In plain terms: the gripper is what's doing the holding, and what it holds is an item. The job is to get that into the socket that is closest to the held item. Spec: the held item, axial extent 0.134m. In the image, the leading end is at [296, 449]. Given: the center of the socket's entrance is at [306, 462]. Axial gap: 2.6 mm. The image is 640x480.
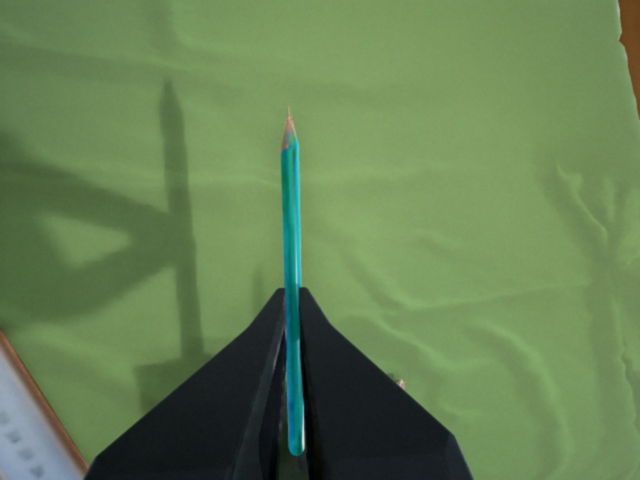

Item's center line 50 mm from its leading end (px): [293, 331]
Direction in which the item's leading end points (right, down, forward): [0.01, 0.99, 0.12]
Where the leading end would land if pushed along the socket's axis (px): [297, 455]
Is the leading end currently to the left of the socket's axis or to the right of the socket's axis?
Left
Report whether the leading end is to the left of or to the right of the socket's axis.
Left
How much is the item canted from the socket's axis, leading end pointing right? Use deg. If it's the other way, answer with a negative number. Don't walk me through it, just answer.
-6
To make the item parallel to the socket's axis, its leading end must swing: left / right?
Right
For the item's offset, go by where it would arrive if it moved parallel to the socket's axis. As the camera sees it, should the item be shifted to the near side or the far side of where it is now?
the near side
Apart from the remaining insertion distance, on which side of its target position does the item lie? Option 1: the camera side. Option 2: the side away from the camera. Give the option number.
2
